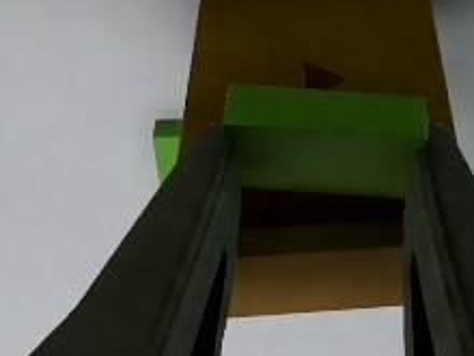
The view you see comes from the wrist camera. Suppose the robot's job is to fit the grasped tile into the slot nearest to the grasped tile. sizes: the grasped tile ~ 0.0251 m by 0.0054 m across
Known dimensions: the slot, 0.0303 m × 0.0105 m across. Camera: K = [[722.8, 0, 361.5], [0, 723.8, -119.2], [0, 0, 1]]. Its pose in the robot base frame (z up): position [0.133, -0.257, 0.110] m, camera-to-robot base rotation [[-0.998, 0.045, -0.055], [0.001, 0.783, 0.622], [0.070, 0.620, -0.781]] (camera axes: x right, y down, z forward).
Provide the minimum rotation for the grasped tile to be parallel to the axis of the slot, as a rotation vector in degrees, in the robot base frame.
[12, 0, 2]
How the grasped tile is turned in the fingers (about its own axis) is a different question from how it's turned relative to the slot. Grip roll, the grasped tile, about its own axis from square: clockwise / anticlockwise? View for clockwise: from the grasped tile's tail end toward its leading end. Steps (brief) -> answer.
Across its leading end, its midline runs from (240, 169) to (406, 180)
Square in the fingers, that would run from (239, 172) to (406, 177)
So it's rolled about 2° clockwise
So: Clockwise
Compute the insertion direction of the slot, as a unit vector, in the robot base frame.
[0.00, 1.00, 0.00]
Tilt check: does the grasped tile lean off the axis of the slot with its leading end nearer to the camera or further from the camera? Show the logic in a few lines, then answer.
If it were straight, the grasped tile would be seen about 30° from end-on
It's seen about 17° from end-on
Its tail end leans 30 - 17 = 13° nearer to the camera, so its leading end points further from the camera
So: Further
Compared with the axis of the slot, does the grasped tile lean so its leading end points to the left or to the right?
Left
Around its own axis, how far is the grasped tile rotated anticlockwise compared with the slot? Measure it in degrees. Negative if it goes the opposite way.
-6
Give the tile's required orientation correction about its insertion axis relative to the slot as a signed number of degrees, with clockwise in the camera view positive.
-6°
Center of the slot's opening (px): (320, 189)
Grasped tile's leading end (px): (323, 174)
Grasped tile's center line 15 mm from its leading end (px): (325, 139)
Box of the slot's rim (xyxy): [218, 152, 422, 230]
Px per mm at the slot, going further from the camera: 6.2
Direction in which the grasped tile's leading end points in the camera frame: [-0.06, 0.63, 0.77]
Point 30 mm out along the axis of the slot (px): (311, 68)
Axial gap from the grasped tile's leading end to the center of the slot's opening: 4.5 mm
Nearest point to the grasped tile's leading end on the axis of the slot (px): (319, 174)
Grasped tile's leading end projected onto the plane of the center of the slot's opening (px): (324, 190)
